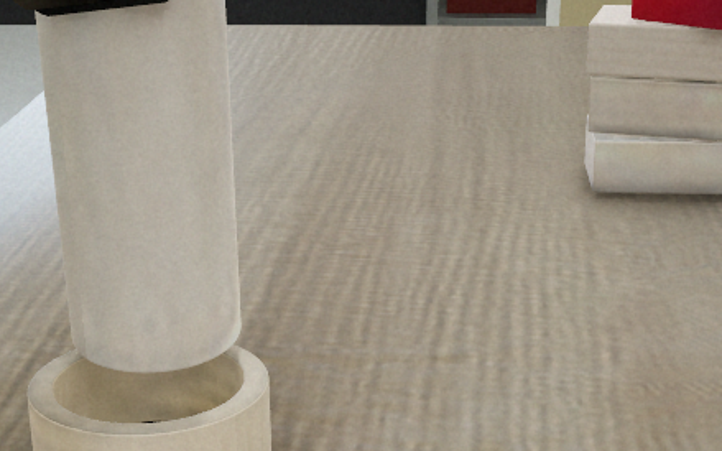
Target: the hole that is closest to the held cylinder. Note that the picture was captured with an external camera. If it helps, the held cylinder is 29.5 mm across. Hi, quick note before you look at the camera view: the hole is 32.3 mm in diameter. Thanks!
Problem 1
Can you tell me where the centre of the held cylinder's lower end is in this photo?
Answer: (157, 332)

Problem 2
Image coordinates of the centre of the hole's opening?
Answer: (148, 380)

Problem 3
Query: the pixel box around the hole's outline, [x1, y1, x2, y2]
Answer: [53, 342, 244, 422]

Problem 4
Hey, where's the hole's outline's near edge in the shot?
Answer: (151, 422)

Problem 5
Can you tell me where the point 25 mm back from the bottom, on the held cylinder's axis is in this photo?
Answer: (146, 200)

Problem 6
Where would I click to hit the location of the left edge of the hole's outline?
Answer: (52, 387)

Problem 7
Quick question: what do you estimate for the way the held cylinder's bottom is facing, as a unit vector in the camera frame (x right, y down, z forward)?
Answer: [0.01, 0.88, 0.47]

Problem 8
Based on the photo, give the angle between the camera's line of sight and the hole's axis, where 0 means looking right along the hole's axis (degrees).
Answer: 66

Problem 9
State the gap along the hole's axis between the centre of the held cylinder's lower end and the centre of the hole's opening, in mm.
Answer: 5.1

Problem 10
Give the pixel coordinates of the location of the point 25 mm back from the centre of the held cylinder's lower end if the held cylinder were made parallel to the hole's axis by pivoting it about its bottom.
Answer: (148, 195)

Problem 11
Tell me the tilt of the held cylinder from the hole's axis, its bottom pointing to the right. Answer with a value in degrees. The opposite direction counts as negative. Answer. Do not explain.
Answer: 1

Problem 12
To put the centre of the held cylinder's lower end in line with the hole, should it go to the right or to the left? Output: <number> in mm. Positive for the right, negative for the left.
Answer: -2.0

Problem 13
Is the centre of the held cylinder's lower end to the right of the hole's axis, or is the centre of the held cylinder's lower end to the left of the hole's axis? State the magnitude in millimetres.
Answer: 2.0 mm right

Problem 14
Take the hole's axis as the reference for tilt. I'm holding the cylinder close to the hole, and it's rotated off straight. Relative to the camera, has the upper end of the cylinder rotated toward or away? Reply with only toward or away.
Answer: toward

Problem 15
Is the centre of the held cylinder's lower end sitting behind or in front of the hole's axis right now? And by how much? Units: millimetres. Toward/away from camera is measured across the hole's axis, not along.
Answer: 9.0 mm behind

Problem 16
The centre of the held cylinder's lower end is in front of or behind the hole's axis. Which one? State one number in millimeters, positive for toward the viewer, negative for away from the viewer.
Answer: -9.0
